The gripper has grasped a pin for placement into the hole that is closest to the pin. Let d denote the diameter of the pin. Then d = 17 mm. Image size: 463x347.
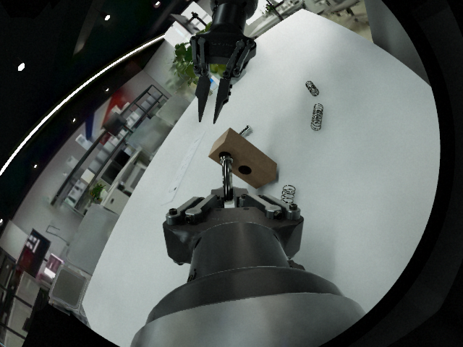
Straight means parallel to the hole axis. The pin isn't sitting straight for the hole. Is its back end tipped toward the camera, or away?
Away
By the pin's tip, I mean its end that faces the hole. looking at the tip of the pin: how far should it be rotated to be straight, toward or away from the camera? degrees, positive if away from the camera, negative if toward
+8°
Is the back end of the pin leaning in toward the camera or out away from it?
away
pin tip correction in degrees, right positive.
18
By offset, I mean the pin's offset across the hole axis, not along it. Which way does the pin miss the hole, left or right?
right
